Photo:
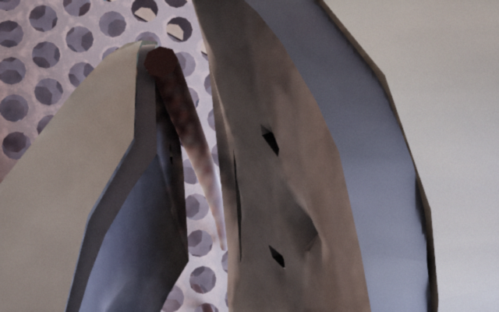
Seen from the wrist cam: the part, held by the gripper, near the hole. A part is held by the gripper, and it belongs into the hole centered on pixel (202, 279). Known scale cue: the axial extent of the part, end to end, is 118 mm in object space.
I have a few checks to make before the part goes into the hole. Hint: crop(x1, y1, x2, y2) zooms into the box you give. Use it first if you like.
crop(130, 150, 270, 290)
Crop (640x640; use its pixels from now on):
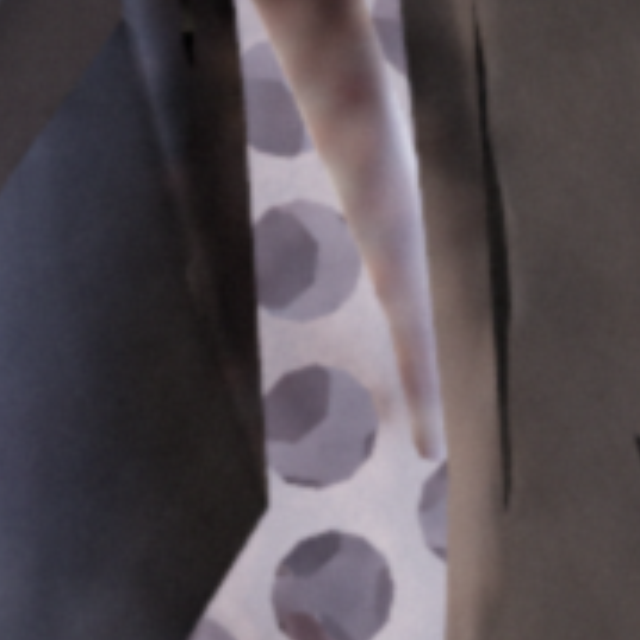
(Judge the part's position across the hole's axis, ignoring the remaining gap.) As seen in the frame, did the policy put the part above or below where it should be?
Above
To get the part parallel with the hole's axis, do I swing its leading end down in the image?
no
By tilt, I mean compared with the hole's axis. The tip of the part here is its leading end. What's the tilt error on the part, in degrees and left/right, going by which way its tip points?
9° right
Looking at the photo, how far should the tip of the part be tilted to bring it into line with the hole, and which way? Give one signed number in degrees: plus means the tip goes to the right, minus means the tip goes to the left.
-9°
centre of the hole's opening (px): (332, 593)
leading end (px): (436, 440)
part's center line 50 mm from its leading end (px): (382, 283)
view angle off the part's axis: 9°
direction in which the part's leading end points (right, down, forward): [0.01, 0.30, 0.96]
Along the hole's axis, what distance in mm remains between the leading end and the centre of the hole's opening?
Can't tell exactly when looking along the axis: roughly 0 to 14 mm. A look from the side would settle it.
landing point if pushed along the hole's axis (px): (427, 434)
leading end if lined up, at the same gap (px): (338, 603)
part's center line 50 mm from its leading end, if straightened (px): (569, 521)
